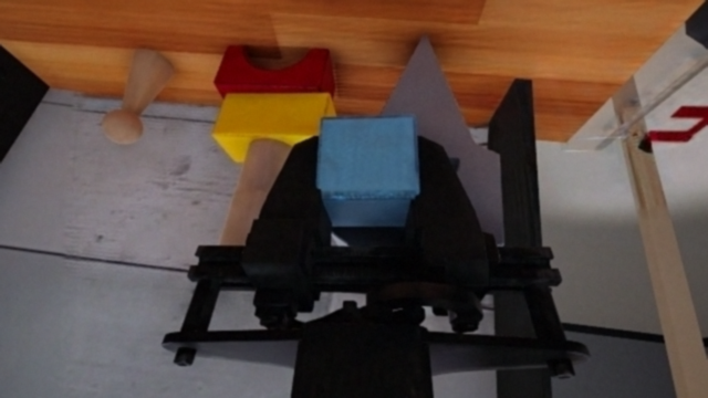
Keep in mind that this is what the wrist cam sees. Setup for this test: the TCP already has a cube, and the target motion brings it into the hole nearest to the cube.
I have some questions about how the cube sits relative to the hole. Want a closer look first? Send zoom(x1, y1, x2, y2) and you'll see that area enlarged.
zoom(230, 90, 490, 350)
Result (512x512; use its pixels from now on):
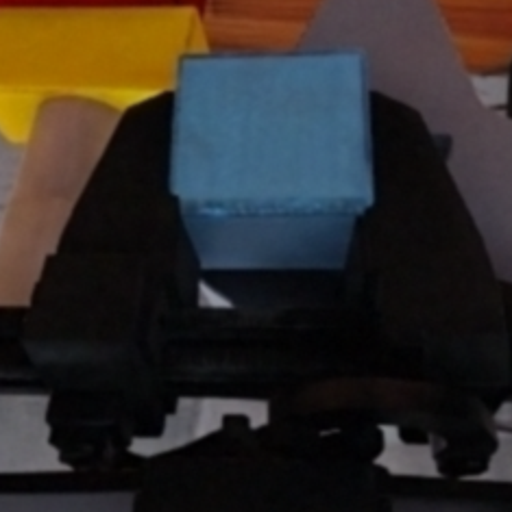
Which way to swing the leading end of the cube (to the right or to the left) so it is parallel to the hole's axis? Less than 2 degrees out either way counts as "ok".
Right
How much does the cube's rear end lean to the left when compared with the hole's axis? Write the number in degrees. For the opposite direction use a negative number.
-5
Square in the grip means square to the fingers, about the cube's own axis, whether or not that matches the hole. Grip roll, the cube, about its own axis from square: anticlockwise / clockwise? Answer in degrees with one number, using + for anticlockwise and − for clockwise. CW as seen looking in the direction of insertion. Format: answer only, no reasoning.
0
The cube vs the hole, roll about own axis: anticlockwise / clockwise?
Anticlockwise
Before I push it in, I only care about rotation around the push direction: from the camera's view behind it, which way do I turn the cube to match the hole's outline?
Clockwise
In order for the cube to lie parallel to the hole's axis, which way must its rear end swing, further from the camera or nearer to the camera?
Further
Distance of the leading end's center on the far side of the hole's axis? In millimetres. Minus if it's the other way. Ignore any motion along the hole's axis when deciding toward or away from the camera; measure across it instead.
-1.1
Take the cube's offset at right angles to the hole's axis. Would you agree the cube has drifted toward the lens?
Yes
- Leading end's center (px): (275, 200)
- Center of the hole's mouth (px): (363, 201)
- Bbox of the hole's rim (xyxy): [270, 130, 452, 283]
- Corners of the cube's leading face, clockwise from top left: (201, 136), (351, 133), (358, 270), (195, 271)
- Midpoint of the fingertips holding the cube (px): (274, 139)
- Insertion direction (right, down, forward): [0.16, 0.43, 0.89]
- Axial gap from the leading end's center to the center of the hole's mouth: 8.0 mm
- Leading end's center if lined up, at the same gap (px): (363, 182)
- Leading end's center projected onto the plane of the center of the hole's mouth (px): (280, 217)
